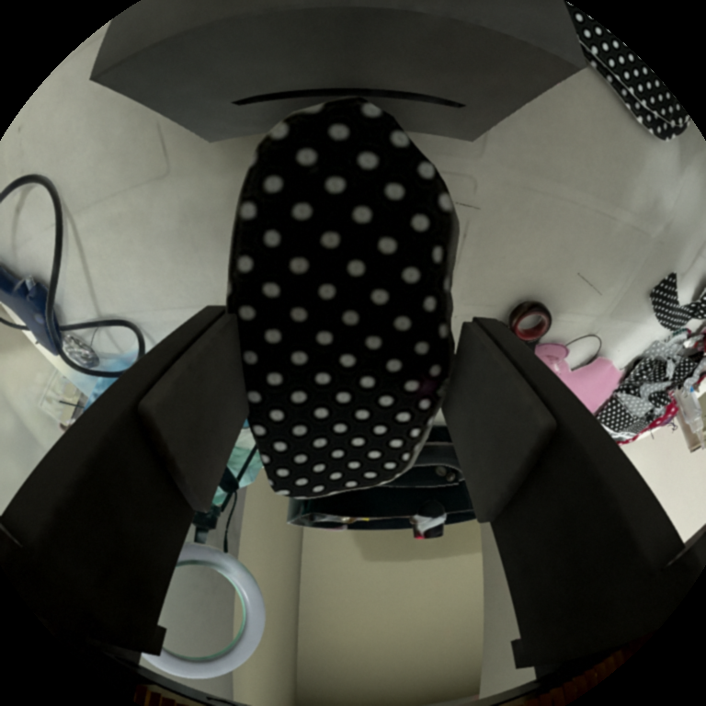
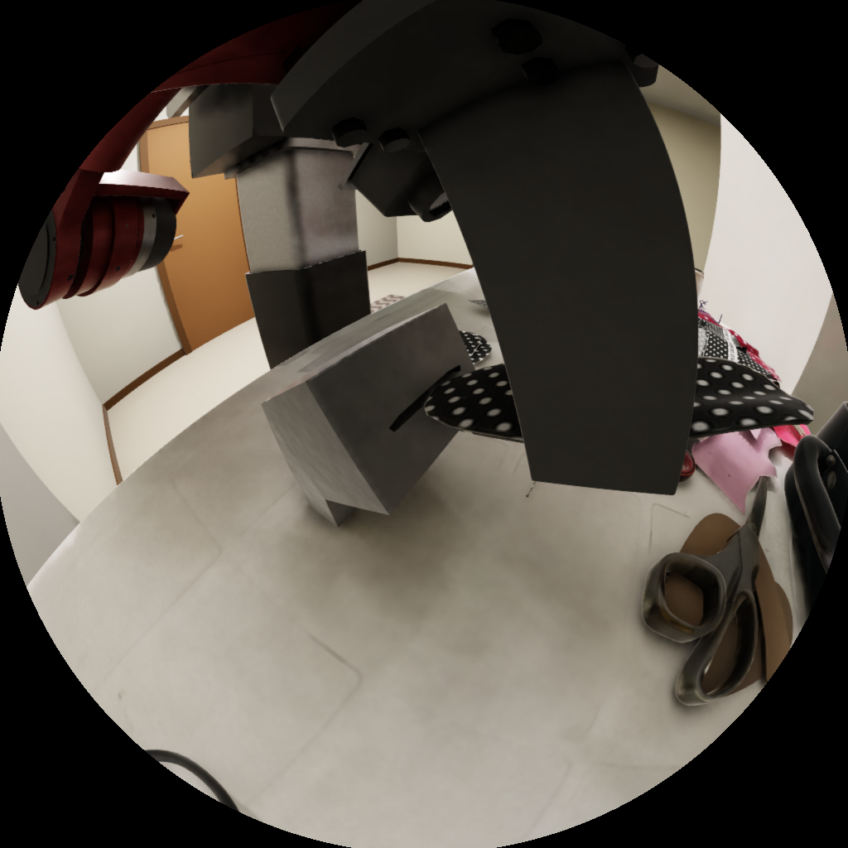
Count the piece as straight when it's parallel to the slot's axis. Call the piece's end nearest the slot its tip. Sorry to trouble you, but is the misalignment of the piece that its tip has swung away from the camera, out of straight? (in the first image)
No

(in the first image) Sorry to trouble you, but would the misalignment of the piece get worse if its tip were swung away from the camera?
No
